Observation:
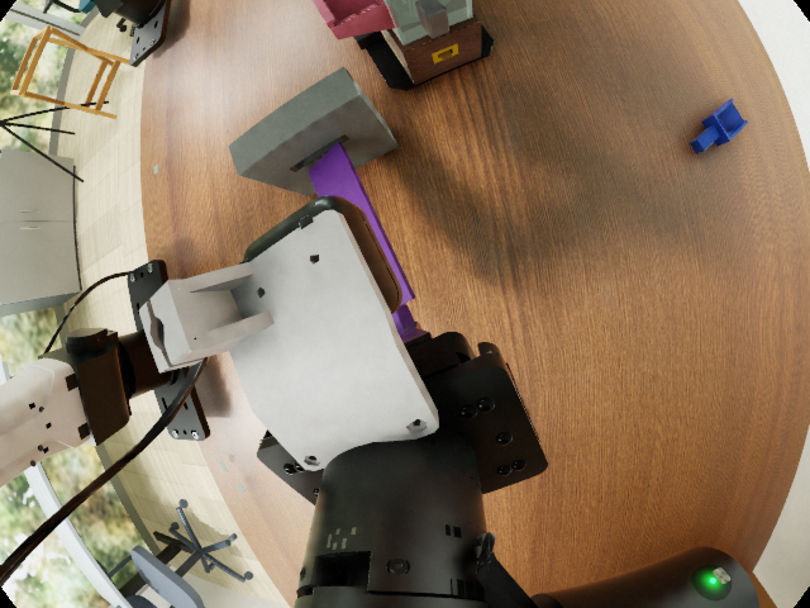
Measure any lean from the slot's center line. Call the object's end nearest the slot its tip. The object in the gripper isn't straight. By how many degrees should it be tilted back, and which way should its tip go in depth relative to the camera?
7°, tip toward the camera
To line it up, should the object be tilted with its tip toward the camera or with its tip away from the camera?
Tilt it 7° with its tip toward the camera.
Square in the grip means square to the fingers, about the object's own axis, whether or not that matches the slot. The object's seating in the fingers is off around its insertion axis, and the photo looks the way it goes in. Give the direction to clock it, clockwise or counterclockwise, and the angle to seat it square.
clockwise, 20°
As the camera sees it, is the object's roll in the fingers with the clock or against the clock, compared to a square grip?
against the clock
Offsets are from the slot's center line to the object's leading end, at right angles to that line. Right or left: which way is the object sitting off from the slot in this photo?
right
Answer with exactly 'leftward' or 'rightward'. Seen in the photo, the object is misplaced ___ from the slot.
rightward
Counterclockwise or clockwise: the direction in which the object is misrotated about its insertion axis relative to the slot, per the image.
counterclockwise
